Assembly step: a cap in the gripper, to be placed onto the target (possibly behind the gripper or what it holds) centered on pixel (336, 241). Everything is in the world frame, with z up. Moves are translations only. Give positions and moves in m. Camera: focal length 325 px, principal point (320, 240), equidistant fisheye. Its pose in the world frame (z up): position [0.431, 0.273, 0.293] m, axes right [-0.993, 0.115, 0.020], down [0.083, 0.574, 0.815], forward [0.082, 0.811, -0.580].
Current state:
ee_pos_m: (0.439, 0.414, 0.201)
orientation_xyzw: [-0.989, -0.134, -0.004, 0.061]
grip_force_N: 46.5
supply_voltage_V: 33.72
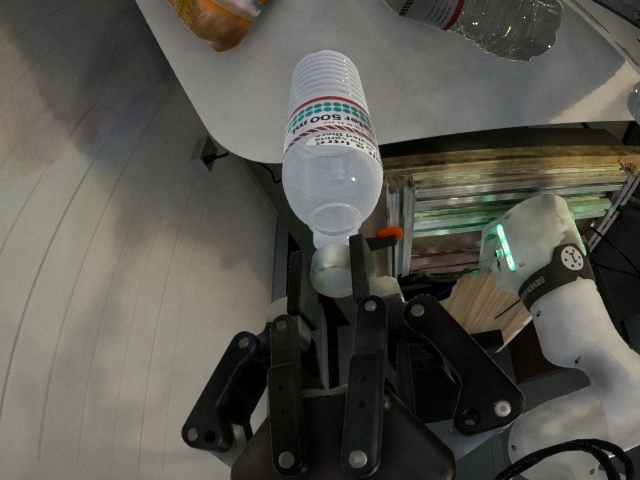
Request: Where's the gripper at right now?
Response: (0.439, 0.414, 0.201)
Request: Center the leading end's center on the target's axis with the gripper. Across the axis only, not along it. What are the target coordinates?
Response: (0.439, 0.408, 0.201)
